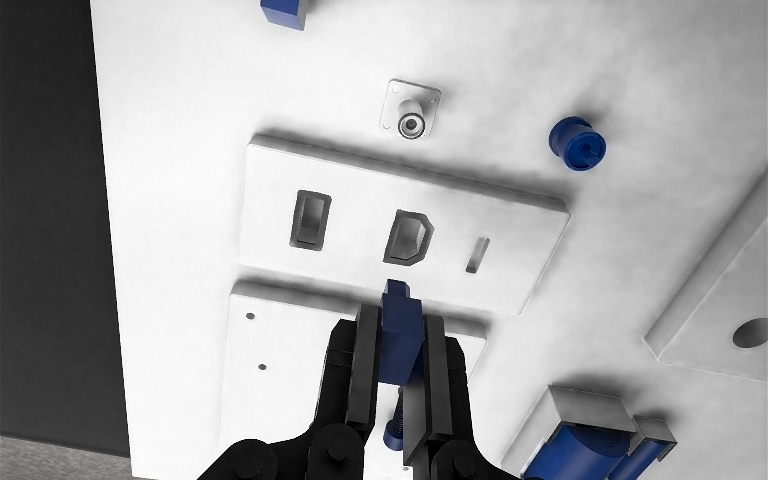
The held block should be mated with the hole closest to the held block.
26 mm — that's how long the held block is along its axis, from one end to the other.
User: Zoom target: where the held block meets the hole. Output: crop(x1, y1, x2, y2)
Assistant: crop(330, 210, 530, 410)
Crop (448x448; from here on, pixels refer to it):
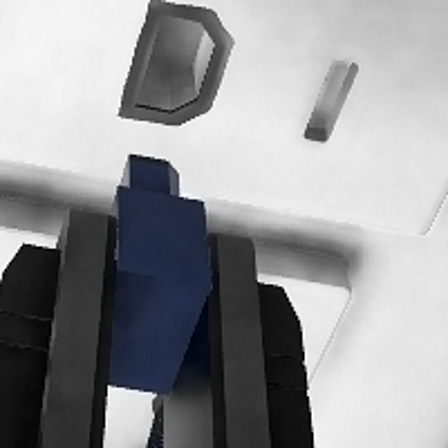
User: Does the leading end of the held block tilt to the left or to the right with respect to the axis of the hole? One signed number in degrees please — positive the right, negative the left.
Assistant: 0
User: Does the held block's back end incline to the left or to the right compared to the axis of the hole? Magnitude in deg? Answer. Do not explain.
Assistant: 0 degrees
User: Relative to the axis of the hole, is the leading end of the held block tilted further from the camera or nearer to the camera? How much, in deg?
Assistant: Nearer, 1 degree
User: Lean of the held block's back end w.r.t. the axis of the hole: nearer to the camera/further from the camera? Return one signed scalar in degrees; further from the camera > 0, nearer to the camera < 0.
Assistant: 1
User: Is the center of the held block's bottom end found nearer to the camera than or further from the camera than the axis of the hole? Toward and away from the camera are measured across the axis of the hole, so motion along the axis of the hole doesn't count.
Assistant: Further
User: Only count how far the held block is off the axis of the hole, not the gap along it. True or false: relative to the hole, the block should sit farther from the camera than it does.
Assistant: False
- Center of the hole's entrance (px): (176, 68)
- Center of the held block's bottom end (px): (142, 200)
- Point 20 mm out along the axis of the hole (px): (183, 139)
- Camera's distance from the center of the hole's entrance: 17.3 cm
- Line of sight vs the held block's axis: 41 degrees
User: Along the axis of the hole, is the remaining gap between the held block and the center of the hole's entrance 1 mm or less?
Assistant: No
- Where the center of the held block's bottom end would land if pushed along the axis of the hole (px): (139, 100)
